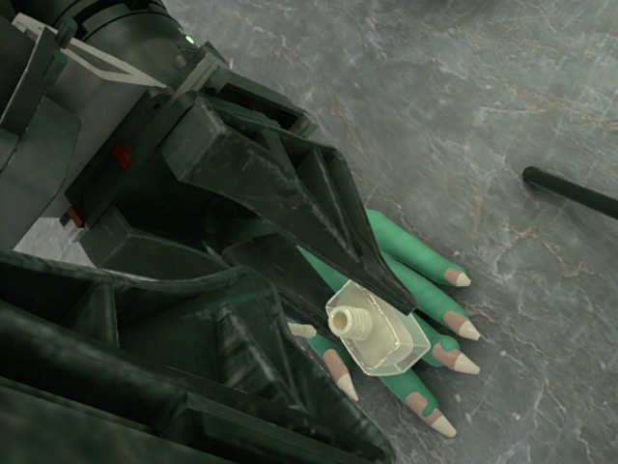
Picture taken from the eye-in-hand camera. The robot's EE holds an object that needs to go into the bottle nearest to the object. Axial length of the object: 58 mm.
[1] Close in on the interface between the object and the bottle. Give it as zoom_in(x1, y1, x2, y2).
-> zoom_in(270, 280, 370, 380)
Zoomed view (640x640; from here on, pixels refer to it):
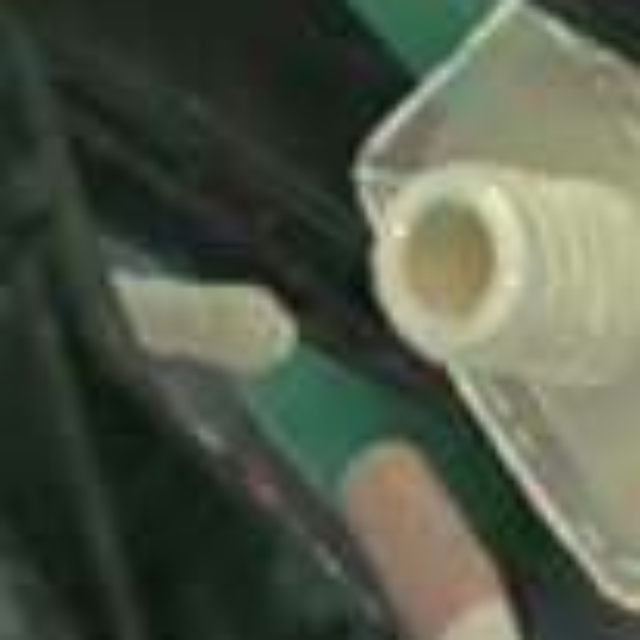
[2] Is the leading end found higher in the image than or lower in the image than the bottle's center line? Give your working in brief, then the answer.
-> Leading end at (280, 334), bottle at (445, 259)
Gap along the axis ≈ 10.5 mm
Pushed straight in, it lands at (385, 353)
Its miss has a component of 104.2 px toward the bottom of the picture
Scale that way ≈ 17.42 px/mm
Offset = 104.2 / 17.42 = 6.0 mm
=> Lower
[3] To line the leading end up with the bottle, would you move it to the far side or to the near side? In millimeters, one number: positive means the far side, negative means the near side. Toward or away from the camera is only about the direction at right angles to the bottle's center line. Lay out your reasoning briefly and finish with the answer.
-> Leading end at (280, 334), bottle at (445, 259)
Gap along the axis ≈ 10.5 mm
Pushed straight in, it lands at (385, 353)
Its miss has a component of 42.1 px to the far side
Scale that way ≈ 14.26 px/mm
Offset = 42.1 / 14.26 = 3.0 mm
=> -3.0
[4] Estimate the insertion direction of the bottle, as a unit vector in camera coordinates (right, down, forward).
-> [0.59, 0.24, 0.77]
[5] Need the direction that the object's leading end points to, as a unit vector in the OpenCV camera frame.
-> [0.57, 0.23, 0.79]
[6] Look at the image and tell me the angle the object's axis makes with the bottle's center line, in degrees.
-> 2°
